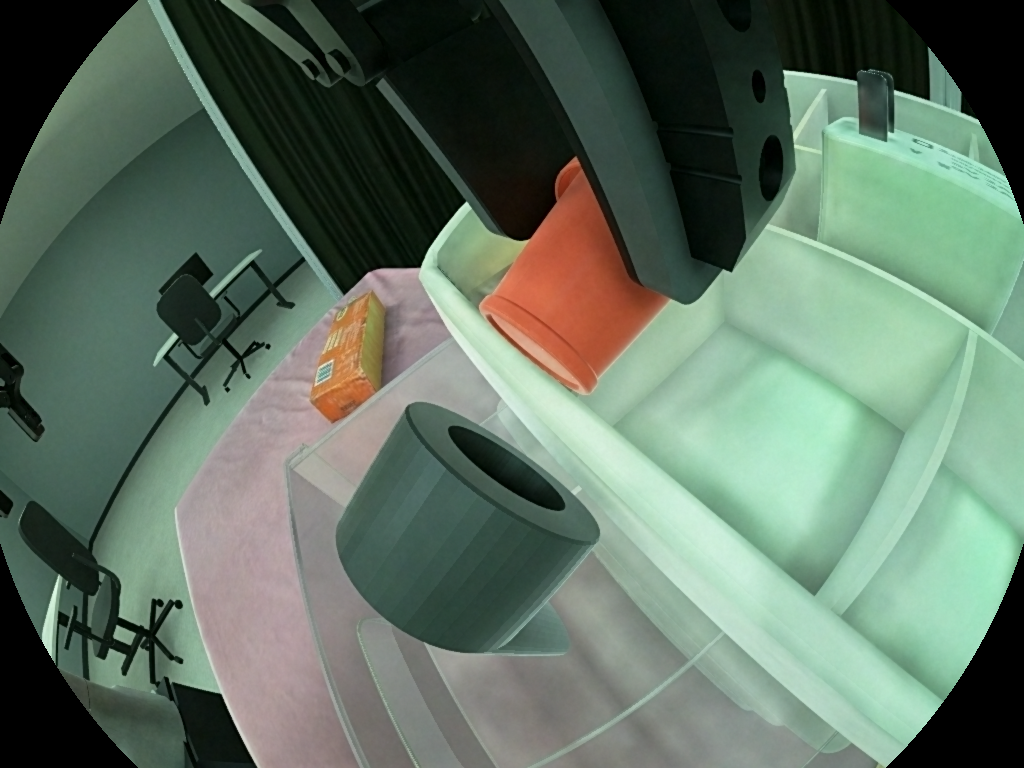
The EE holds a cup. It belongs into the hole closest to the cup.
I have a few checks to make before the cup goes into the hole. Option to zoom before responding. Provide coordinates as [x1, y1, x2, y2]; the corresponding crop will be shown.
[180, 130, 680, 630]
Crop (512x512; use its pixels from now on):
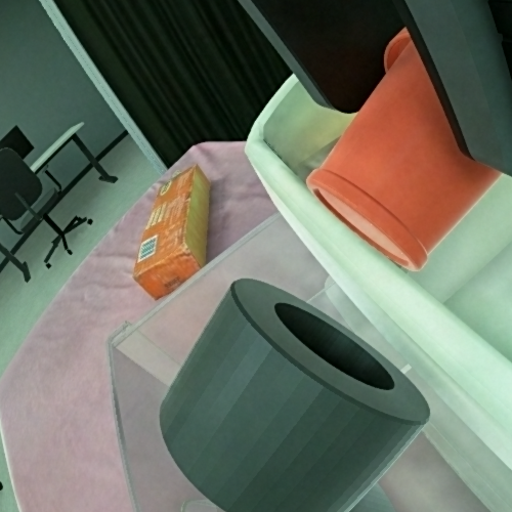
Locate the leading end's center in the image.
(360, 228)
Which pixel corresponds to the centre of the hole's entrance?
(335, 344)
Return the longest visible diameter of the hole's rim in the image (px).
144 px
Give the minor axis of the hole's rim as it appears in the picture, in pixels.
33 px
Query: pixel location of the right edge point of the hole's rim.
(394, 383)
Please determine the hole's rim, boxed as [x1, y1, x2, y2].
[274, 302, 394, 390]
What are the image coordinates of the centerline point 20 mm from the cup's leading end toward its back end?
(439, 130)
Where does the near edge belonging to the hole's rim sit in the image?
(328, 363)
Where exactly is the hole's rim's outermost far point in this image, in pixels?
(340, 331)
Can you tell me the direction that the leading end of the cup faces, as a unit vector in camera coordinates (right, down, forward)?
[-0.63, 0.78, -0.03]
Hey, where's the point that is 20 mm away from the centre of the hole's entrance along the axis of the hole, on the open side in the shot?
(396, 256)
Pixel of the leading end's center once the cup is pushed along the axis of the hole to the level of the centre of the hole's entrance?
(286, 337)
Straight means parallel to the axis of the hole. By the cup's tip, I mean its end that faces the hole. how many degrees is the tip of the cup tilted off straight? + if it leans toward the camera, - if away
+4°
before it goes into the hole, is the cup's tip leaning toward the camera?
yes
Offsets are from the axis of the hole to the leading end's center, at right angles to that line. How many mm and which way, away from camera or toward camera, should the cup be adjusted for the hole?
15.2 mm away from the camera.
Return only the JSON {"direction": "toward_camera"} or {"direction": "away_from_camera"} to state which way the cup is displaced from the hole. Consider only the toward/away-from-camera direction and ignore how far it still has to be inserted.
{"direction": "toward_camera"}
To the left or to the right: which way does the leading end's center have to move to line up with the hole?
right
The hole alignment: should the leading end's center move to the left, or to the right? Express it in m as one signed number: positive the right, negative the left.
0.0075
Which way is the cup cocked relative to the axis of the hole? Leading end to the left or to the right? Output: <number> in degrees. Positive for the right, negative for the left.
-4
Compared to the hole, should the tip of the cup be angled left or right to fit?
Right.
